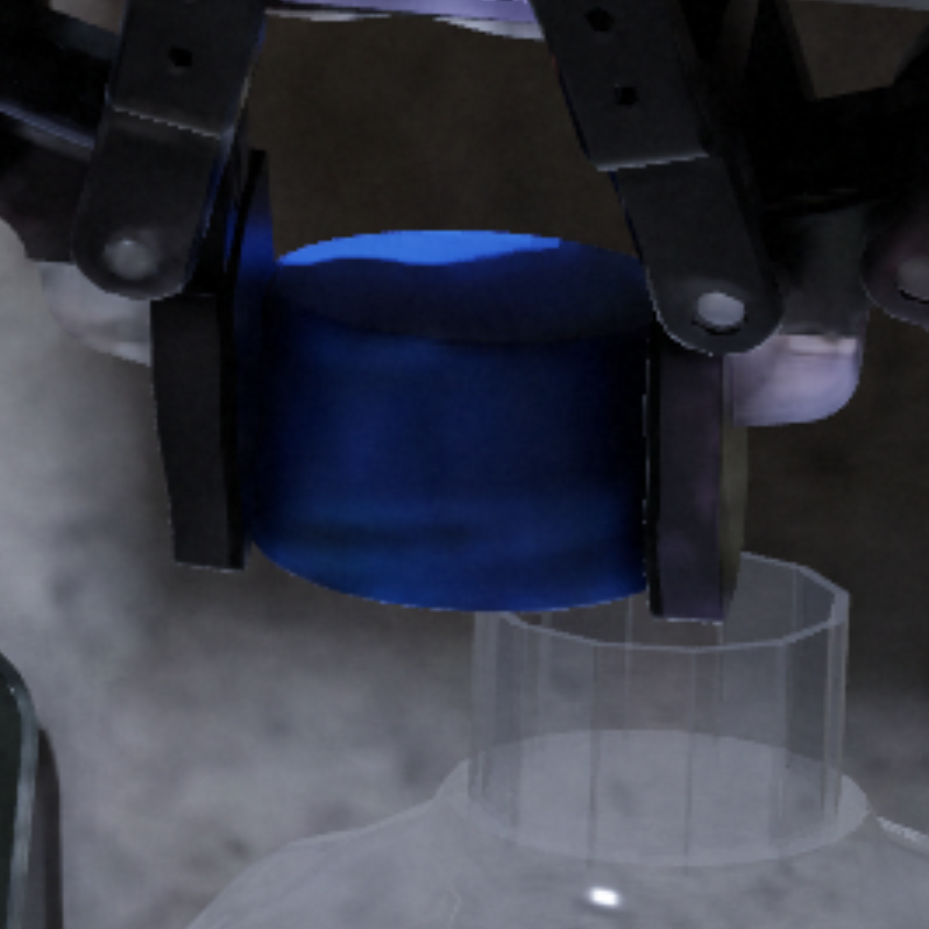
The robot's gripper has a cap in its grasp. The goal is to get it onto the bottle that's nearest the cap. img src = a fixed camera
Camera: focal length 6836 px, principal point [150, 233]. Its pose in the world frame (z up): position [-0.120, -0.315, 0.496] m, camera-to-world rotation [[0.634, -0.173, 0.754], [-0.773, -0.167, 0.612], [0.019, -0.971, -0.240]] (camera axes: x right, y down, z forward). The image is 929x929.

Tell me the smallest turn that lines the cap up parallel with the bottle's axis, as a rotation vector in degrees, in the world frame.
[-1, 0, 0]

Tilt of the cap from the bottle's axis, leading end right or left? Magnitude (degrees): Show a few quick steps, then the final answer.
Leading end at [468, 548]
20 mm back along its center line: [478, 347]
If it were straight, that would be at [474, 346]
The difference has a component of 3.5 px right
At about 10.54 px/mm, that's 3.5 / 10.54 = 0.3 mm
Its top leans asin(0.3 / 20) = 1° that way, so its leading end points left
So: left, 1°

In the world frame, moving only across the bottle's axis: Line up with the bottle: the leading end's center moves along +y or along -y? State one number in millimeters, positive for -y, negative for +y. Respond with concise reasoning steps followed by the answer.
Move right ≈ 18.8 mm, along [0.58, -0.82, 0.00]
Move to the far side ≈ 4.5 mm, along [0.82, 0.58, 0.00]
y: 18.8 × -0.82 + 4.5 × 0.58 = -12.8 mm
So: 12.8

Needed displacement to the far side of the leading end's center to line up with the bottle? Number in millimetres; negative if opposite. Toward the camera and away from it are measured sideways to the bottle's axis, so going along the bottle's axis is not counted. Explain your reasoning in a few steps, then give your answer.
Leading end at [468, 548], bottle at [662, 595]
Gap along the axis ≈ 5.3 mm
Pushed straight on, it lands at [466, 601]
Its miss has a component of 13.6 px to the near side
Scale that way ≈ 3.01 px/mm
Offset = 13.6 / 3.01 = 4.5 mm
So: 4.5

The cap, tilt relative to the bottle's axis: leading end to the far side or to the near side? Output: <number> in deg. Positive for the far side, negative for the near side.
1

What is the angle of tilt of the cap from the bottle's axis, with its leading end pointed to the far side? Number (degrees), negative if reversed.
1

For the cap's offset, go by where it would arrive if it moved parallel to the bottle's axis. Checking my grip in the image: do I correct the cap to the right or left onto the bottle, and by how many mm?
Right, 18.8 mm

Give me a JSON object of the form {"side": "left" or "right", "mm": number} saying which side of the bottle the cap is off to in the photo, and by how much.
{"side": "left", "mm": 18.8}
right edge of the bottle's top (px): [852, 603]
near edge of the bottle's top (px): [663, 651]
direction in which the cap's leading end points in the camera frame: [-0.03, 0.97, 0.26]
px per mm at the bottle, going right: 10.4
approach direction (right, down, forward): [-0.02, 0.97, 0.24]
